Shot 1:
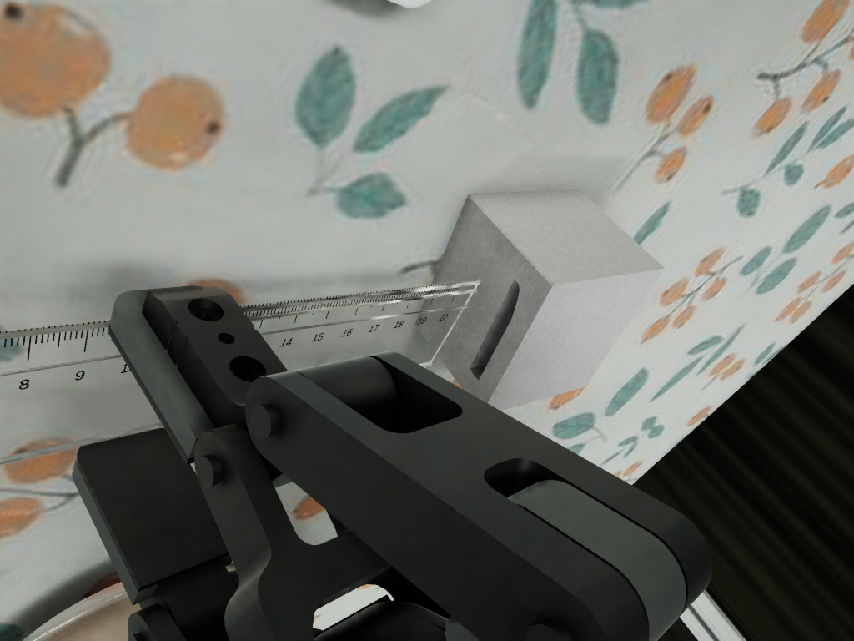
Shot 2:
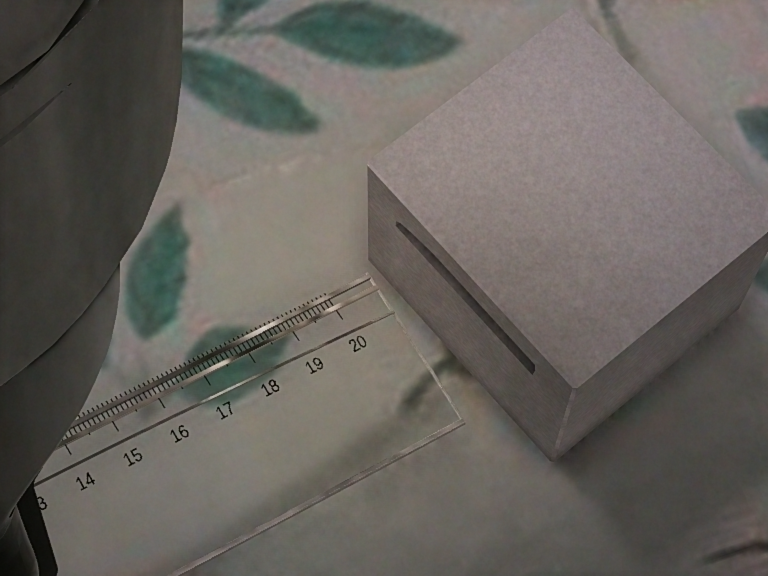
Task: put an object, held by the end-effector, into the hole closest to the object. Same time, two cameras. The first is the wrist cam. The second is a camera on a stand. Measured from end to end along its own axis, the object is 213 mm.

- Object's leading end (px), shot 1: (455, 324)
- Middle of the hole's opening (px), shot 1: (495, 332)
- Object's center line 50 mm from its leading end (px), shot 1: (337, 345)
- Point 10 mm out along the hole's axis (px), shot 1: (472, 337)
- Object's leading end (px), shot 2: (417, 345)
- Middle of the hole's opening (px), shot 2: (464, 294)
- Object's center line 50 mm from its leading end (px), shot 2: (195, 460)
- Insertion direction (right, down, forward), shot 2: [0.77, -0.59, 0.24]
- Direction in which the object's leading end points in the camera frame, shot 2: [0.85, -0.43, 0.32]
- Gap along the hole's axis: 12.2 mm
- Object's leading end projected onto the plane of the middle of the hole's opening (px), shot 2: (464, 309)
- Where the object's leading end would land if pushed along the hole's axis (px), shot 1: (483, 319)
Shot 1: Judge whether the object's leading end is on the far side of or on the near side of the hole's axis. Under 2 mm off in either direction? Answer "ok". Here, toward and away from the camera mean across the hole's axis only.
Far side
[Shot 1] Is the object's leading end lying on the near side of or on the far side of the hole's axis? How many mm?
Far side, 5.0 mm
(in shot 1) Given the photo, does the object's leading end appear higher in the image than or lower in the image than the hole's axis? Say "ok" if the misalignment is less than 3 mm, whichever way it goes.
Higher
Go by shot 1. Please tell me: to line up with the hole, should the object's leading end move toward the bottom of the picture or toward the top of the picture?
Down
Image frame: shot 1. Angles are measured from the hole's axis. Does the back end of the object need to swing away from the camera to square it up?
Yes
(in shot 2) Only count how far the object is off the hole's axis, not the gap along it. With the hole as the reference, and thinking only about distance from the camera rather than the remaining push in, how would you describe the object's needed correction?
Closer to the camera
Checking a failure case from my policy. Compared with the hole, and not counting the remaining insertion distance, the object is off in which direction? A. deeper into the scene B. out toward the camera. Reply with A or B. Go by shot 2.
A
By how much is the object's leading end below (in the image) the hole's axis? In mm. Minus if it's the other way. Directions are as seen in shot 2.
2.3
